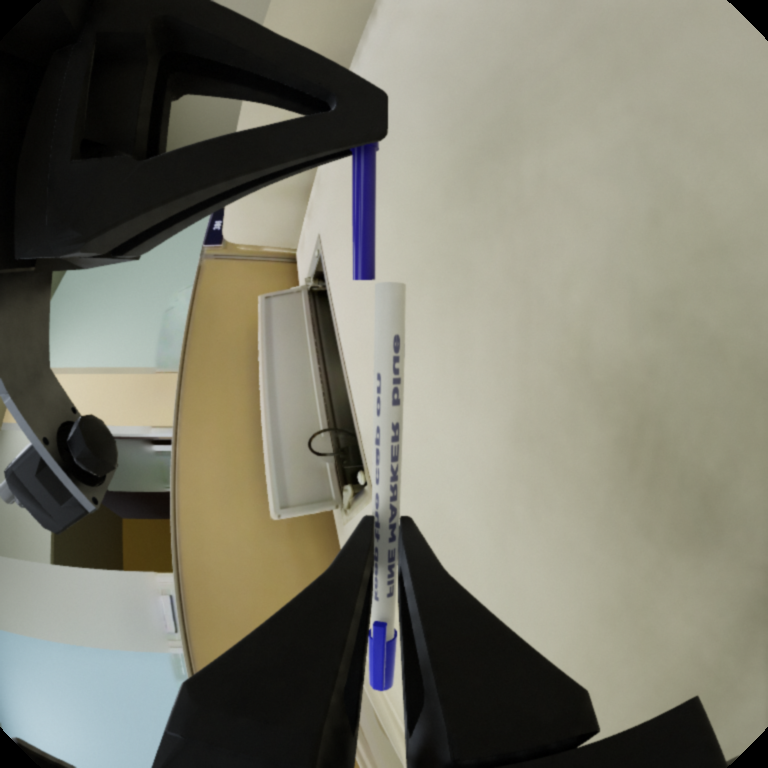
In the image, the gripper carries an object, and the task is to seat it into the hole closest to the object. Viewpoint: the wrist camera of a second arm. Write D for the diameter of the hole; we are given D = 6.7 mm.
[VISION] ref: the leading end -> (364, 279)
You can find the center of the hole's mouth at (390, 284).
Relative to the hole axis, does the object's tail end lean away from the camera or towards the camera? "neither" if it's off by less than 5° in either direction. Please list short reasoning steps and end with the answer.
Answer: Leading end at (364, 279)
30 mm back along its center line: (364, 171)
If it were straight, that would be at (367, 178)
The difference has a component of 9.1 px towards the camera
At about 1.55 px/mm, that's 9.1 / 1.55 = 5.9 mm
Its tail end leans asin(5.9 / 30) = 11° that way, so its leading end points away from the camera
=> Towards
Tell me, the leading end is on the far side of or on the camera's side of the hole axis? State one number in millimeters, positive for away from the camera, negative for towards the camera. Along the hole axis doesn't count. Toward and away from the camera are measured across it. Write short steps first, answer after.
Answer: Leading end at (364, 279), hole at (390, 284)
Gap along the axis ≈ 1.2 mm
Pushed straight in, it lands at (364, 284)
Its miss has a component of 0.2 px away from the camera
Scale that way ≈ 0.57 px/mm
Offset = 0.2 / 0.57 = 0.4 mm
=> 0.4
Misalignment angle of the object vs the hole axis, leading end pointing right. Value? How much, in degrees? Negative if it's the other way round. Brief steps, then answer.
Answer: Leading end at (364, 279)
30 mm back along its center line: (364, 171)
If it were straight, that would be at (367, 178)
The difference has a component of 2.4 px left
At about 3.67 px/mm, that's 2.4 / 3.67 = 0.7 mm
Its tail end leans asin(0.7 / 30) = 1° that way, so its leading end points right
=> 1
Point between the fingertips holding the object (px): (380, 122)
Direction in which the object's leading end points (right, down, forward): [0.00, 0.95, 0.32]
